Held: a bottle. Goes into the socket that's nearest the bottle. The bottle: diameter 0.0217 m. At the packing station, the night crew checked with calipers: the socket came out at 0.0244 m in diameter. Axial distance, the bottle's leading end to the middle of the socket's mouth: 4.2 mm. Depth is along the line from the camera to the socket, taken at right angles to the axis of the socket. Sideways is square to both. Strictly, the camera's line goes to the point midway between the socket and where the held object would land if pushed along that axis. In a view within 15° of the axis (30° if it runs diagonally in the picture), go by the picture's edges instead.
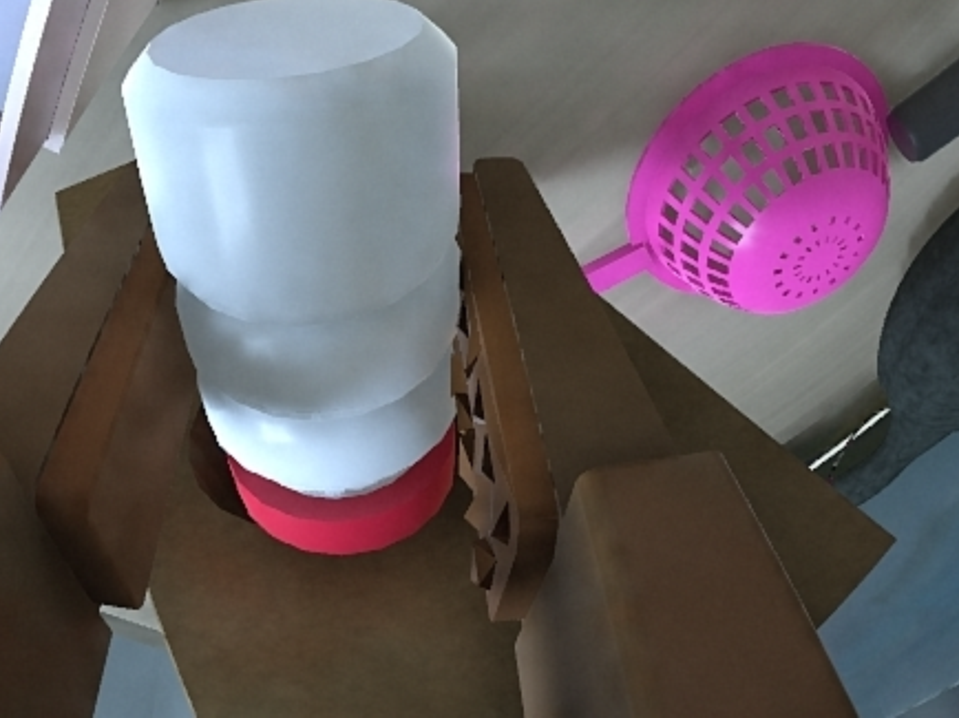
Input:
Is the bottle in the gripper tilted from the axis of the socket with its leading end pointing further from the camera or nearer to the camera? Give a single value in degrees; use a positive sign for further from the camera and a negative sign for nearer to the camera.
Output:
-4
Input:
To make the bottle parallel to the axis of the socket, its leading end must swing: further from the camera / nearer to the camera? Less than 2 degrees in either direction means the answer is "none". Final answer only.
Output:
further
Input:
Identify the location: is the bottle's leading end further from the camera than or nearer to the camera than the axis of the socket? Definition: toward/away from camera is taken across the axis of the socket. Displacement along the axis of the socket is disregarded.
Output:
nearer
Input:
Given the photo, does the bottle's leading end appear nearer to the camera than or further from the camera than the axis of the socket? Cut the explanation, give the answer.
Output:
nearer
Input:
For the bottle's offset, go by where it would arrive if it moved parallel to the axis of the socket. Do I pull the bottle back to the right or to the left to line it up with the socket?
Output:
left
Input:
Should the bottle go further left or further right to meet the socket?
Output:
left
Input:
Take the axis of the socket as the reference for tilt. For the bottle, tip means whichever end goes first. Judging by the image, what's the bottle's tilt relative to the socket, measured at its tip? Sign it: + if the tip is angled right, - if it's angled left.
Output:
-8°
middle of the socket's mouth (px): [292, 429]
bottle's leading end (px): [345, 470]
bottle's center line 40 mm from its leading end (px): [291, 86]
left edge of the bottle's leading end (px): [241, 501]
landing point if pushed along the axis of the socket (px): [354, 490]
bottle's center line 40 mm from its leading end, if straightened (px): [214, 129]
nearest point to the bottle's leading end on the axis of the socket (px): [282, 407]
